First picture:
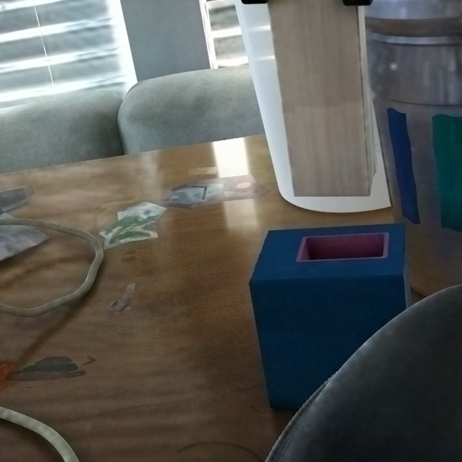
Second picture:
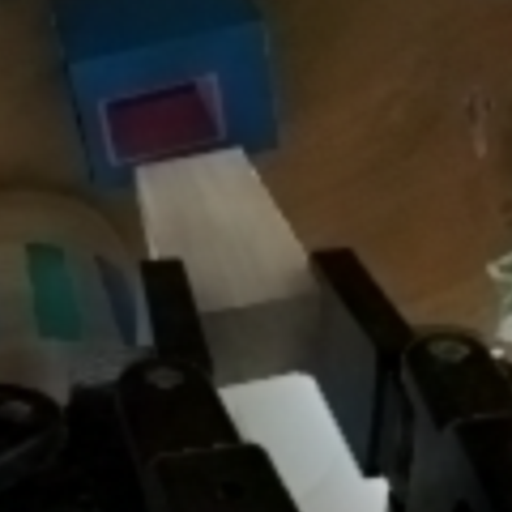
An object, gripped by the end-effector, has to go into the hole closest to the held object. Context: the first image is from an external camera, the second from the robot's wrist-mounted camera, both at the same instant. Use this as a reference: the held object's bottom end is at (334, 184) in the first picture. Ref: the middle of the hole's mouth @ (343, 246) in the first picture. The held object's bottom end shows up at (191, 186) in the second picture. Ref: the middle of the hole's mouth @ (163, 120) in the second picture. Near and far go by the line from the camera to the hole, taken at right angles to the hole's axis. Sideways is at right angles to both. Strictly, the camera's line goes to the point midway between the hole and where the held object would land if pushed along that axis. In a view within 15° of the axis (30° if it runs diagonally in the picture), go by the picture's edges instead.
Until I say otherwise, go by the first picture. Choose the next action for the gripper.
Swing the object's rear end 12° away from the viewer, pivoting on its leading end. Twist it 3° anticlockwise, as seen from its rear end. Shift the object 0.6 mm to the right and 7.9 mm toward the viewer. Then push it straight in.

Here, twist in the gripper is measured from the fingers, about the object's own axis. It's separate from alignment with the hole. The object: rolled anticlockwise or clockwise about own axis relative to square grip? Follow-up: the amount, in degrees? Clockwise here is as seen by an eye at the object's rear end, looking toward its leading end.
8° anticlockwise
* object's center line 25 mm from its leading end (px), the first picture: (327, 116)
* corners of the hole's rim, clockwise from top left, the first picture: (306, 237), (384, 233), (382, 256), (300, 260)
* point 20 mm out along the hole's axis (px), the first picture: (336, 190)
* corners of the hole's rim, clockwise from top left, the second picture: (103, 103), (211, 77), (220, 136), (115, 161)
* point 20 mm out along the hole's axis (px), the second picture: (180, 161)
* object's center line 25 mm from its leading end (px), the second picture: (208, 227)
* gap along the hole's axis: 19.0 mm
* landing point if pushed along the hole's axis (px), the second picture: (174, 146)
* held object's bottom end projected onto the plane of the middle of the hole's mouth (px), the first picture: (340, 236)
